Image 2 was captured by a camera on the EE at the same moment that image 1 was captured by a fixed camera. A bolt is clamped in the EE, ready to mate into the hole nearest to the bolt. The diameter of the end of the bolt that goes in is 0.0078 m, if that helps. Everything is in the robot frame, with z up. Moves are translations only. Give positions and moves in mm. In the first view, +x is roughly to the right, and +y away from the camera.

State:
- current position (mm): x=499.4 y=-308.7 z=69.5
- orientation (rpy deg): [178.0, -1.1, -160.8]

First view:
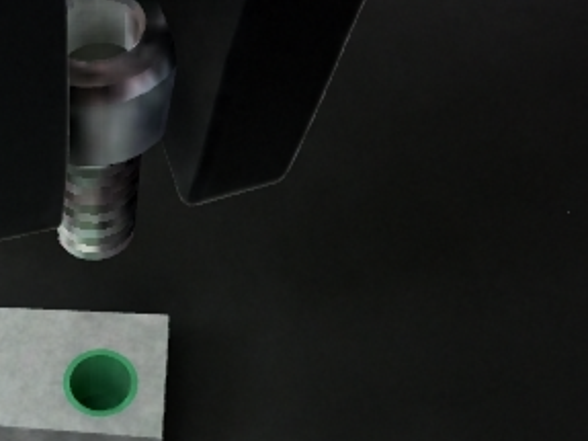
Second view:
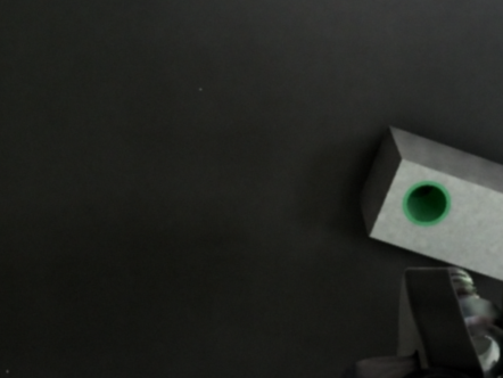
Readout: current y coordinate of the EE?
-308.7 mm
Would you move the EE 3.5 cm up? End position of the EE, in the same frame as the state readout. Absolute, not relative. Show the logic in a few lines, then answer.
Now at x=499.4 y=-308.7 z=69.5
Move by x=0.0 y=0.0 z=35.0
x: 499.4 + 0.0 = 499.4
y: -308.7 + 0.0 = -308.7
z: 69.5 + 35.0 = 104.5
Final answer: x=499.4 y=-308.7 z=104.5
